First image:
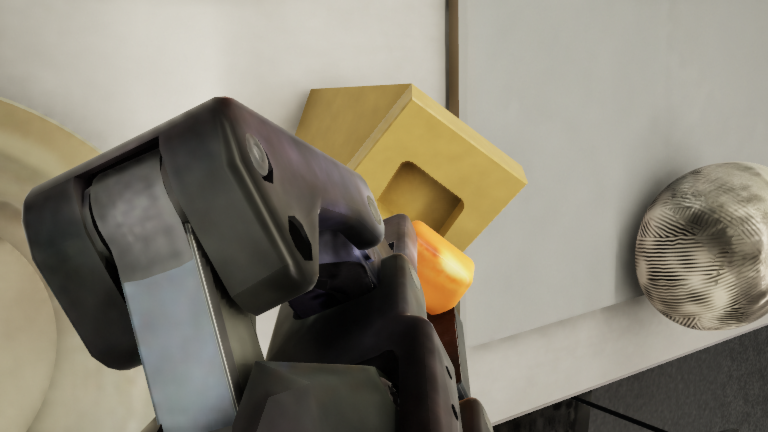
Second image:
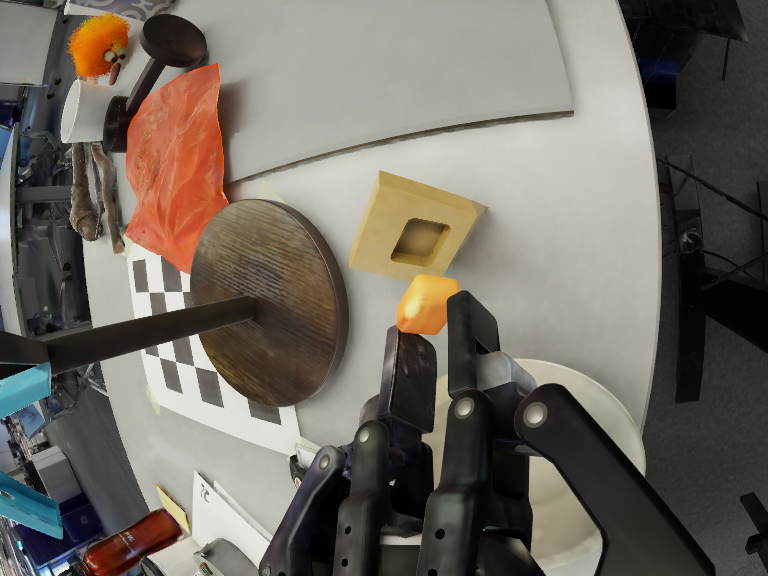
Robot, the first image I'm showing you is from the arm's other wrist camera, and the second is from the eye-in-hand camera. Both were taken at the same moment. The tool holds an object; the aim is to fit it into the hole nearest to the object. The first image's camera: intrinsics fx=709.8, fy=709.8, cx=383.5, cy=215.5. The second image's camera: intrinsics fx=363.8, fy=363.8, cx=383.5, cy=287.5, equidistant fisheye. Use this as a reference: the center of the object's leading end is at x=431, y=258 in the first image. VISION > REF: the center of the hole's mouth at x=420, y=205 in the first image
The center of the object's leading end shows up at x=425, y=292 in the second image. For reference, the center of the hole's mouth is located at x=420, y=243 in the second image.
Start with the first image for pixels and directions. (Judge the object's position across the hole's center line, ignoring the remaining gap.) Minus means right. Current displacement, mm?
-2.3 mm
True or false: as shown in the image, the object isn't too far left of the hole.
True
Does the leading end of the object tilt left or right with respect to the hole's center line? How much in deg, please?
Right, 4°
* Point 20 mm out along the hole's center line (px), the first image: x=421, y=236
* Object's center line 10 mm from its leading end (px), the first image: x=429, y=277
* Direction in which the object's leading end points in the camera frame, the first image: [0.11, -0.43, 0.90]
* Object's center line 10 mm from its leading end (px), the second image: x=428, y=314
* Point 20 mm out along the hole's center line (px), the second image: x=424, y=274
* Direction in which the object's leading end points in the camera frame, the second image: [-0.01, -0.75, 0.67]
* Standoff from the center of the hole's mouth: 0.0326 m
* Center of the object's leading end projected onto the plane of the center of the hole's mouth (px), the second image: x=418, y=239
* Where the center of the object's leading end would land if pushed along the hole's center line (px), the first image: x=427, y=205
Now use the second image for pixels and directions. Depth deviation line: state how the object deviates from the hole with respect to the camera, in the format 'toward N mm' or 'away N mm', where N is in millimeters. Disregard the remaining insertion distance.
toward 2.3 mm
